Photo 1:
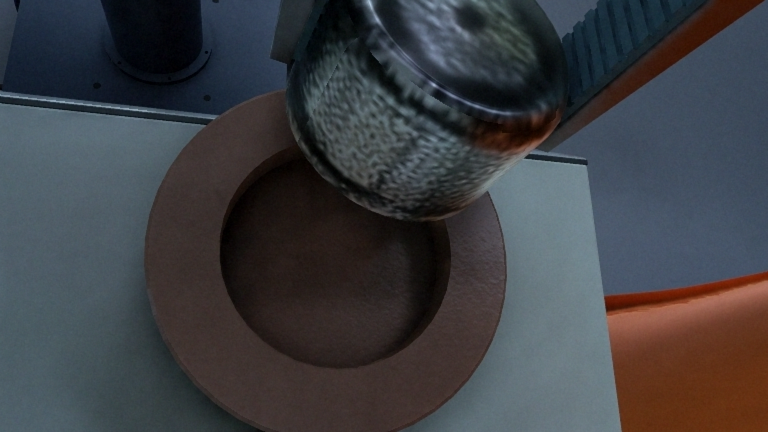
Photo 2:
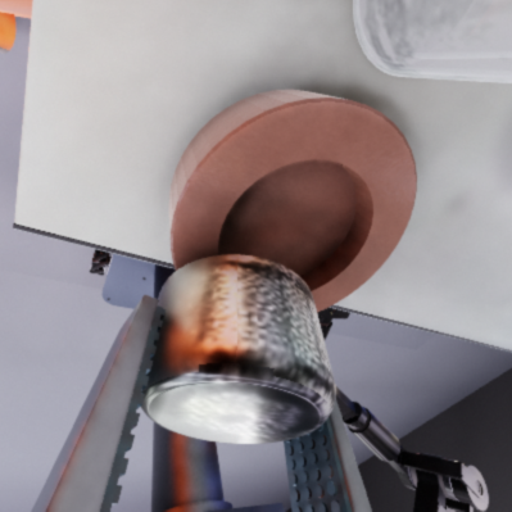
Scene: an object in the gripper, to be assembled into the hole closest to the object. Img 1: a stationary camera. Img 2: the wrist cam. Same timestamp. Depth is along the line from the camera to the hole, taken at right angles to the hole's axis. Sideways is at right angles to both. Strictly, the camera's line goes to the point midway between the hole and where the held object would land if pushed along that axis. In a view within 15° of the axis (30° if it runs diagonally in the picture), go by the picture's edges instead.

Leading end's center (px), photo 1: [393, 123]
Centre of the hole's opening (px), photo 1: [341, 247]
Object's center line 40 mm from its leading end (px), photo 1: [468, 19]
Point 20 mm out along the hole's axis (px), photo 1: [357, 226]
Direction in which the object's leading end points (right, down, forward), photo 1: [-0.41, 0.46, 0.79]
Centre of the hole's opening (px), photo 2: [296, 241]
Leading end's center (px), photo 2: [234, 310]
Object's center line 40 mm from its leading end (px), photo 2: [232, 415]
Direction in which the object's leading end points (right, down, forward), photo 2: [0.06, -0.66, 0.75]
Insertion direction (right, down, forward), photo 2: [-0.17, -0.57, 0.80]
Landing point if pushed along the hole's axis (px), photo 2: [230, 295]
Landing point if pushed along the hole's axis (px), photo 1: [385, 136]
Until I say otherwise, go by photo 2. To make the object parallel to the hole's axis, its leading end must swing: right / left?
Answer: Left
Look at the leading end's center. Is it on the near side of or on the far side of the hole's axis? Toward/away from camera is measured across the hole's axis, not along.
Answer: Far side
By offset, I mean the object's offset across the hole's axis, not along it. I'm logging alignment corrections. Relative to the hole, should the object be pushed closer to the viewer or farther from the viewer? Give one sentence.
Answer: It should be pushed closer to the viewer.
